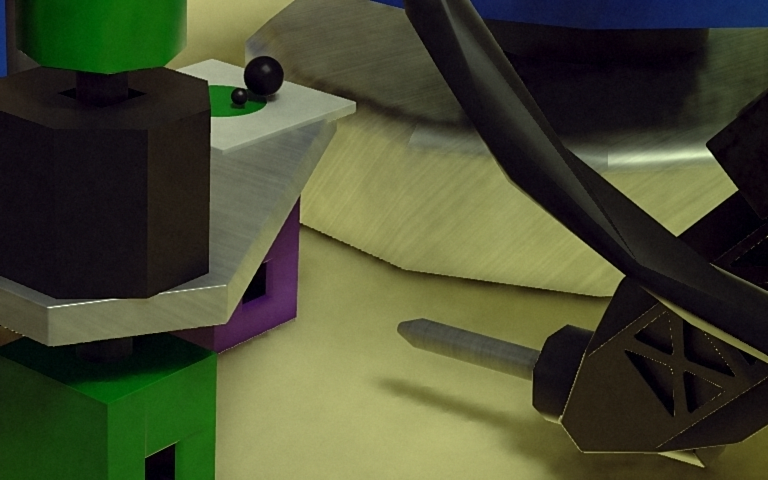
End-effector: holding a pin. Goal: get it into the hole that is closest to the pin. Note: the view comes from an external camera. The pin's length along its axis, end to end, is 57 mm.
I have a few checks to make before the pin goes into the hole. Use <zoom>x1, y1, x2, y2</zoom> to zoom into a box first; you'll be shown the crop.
<zoom>140, 60, 560, 480</zoom>
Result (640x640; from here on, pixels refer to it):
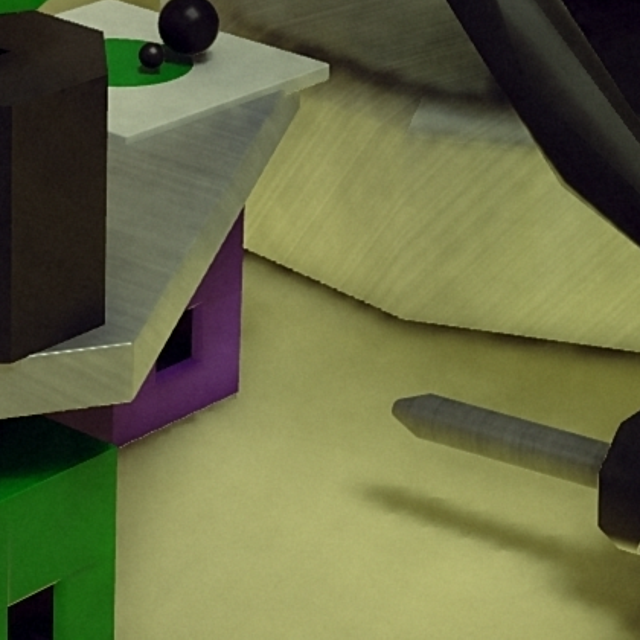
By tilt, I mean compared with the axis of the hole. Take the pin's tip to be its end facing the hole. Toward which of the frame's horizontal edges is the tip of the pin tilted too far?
Toward the bottom edge
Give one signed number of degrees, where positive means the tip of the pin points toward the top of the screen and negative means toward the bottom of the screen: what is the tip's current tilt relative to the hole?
-4
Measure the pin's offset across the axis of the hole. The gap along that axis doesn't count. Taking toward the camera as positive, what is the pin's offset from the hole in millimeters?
3.9 mm
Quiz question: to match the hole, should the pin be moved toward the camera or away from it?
Away from it
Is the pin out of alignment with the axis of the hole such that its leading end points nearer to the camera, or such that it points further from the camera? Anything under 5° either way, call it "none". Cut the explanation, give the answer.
none
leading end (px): (394, 407)
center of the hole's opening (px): (177, 342)
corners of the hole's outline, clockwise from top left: (159, 325), (196, 308), (195, 358), (159, 375)
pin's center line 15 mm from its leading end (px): (513, 441)
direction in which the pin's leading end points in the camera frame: [-0.81, -0.21, 0.54]
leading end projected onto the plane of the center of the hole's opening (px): (163, 319)
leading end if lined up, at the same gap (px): (407, 430)
